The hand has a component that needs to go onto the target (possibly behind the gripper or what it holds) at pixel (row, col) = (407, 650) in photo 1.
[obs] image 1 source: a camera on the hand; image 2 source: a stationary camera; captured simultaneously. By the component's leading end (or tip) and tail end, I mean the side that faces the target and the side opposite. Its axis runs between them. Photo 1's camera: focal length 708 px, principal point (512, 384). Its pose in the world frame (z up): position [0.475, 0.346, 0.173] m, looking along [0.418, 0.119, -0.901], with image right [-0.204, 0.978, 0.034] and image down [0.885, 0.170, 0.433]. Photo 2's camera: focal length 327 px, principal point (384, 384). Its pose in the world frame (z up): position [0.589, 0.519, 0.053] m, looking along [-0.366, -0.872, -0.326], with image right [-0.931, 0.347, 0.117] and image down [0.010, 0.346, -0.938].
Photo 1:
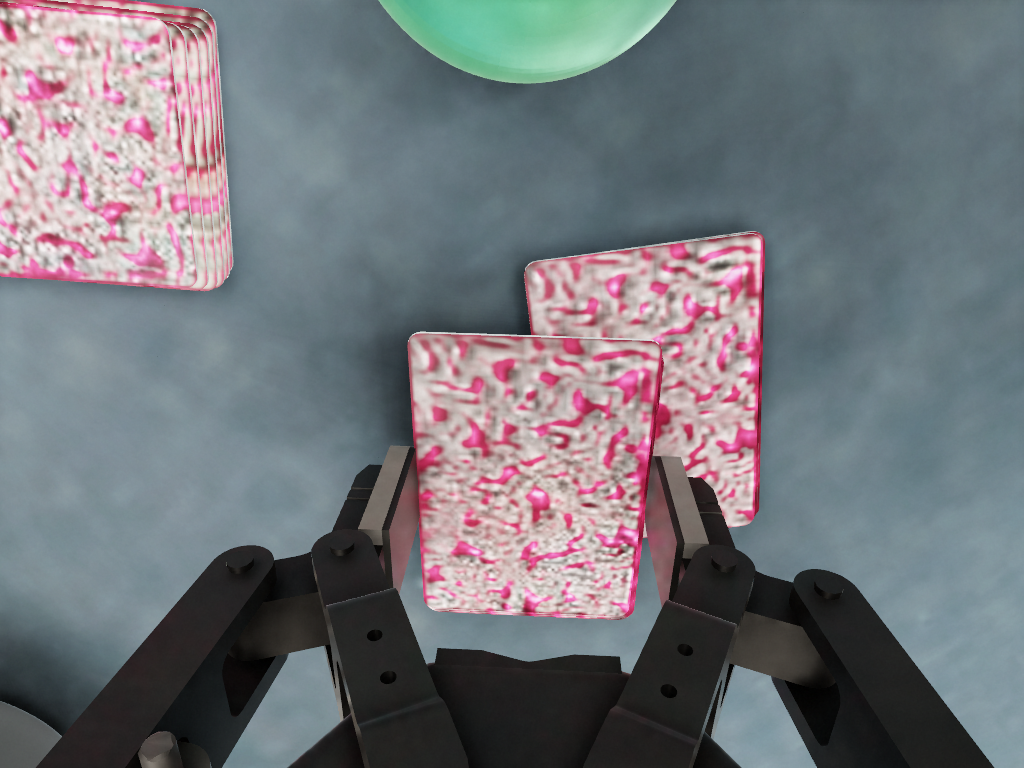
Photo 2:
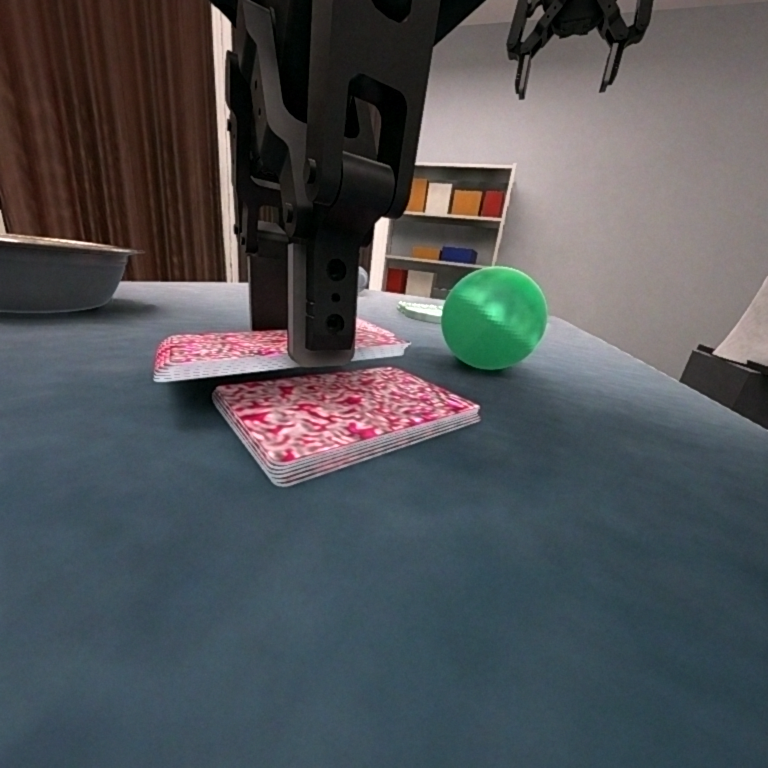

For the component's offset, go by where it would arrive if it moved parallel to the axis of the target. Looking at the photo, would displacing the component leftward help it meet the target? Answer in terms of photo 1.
No
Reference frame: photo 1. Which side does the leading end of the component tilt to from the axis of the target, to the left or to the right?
right
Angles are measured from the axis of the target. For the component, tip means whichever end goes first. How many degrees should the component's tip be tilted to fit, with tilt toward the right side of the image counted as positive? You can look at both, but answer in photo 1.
-5.4°
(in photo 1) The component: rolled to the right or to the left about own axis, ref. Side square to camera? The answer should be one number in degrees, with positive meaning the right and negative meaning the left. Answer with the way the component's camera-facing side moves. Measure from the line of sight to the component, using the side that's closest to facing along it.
-0.2
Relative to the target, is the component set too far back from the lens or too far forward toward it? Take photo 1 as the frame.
Too far back from the lens, 10.6 mm.
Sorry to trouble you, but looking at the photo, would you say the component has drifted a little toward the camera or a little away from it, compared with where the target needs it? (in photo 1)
away
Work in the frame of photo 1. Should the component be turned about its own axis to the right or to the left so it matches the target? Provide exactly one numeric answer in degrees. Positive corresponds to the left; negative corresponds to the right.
+7.2
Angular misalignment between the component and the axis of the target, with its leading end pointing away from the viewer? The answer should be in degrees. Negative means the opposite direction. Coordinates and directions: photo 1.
-2.1
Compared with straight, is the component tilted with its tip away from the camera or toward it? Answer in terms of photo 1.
It's tilted with its tip toward the camera.
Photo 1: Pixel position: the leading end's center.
(535, 493)
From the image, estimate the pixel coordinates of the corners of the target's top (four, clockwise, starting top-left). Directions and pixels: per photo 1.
(522, 261), (765, 230), (755, 526), (556, 550)
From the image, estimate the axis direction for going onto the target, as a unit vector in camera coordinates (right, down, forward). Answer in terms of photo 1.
[-0.03, -0.43, 0.90]
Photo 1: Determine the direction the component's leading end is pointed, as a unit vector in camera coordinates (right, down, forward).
[0.05, -0.49, 0.87]
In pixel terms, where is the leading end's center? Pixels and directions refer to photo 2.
(281, 350)
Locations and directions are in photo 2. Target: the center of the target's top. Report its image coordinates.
(355, 397)
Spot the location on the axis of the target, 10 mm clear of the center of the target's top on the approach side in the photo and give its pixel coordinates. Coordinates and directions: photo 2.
(357, 372)
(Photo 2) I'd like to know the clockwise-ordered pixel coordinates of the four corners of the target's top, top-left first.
(211, 386), (392, 365), (485, 406), (273, 467)
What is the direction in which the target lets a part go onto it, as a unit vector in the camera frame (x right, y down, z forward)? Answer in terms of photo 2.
[-0.12, 0.94, 0.33]
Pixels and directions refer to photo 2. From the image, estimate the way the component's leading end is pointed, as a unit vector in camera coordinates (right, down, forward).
[-0.02, 0.96, 0.29]
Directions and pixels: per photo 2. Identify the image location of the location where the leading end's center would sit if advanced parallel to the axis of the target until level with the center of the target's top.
(281, 375)
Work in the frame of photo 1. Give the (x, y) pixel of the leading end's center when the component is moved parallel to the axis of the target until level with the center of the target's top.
(532, 471)
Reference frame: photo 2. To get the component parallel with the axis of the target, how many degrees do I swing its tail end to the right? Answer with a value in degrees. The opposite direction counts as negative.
+4.9
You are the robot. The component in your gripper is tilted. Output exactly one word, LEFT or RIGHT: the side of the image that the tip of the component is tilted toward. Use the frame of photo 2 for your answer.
RIGHT
